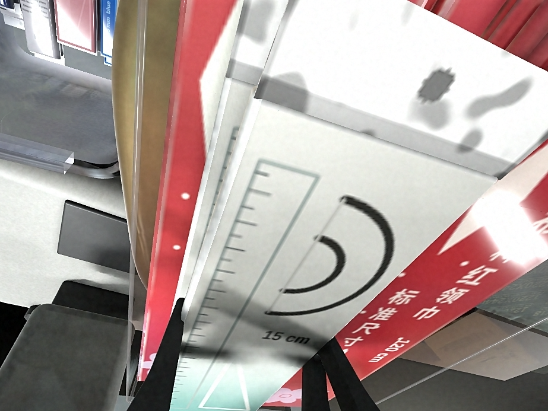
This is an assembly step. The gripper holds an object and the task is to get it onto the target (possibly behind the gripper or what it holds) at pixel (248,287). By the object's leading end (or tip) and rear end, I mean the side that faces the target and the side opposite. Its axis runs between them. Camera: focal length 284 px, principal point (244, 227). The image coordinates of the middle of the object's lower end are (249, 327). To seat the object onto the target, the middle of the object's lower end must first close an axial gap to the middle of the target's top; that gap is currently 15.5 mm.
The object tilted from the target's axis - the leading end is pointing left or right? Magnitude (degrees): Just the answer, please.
Left, 1 degree

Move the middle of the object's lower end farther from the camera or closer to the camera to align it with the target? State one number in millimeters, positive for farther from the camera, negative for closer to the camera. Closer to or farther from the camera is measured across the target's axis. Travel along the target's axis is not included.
-8.2

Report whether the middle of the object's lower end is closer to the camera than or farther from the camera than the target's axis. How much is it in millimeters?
Farther, 8.2 mm

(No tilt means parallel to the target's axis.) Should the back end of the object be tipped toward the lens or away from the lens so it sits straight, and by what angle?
Away from the lens, 2°

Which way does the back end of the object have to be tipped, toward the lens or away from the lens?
Away from the lens

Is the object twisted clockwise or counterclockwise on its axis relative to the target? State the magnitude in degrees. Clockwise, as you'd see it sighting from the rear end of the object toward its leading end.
Clockwise, 2 degrees

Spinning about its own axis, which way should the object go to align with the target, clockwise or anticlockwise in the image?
It should go anticlockwise.

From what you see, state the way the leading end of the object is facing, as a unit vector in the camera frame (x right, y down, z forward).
[-0.04, -0.66, 0.75]

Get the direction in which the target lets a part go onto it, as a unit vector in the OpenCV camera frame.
[-0.03, -0.69, 0.72]

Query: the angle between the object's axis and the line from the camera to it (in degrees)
61 degrees

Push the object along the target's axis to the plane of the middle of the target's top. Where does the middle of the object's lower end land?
(248, 297)

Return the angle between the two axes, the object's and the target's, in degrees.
2 degrees

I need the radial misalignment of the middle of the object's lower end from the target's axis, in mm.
8.2 mm
